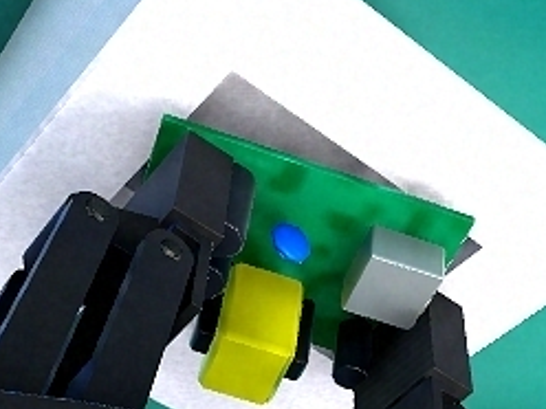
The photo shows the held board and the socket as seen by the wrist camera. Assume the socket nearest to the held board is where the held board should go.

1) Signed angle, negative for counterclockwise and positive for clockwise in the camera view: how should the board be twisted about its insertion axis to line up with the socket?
20°

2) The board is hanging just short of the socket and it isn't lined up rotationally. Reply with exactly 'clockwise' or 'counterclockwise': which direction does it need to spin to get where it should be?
clockwise
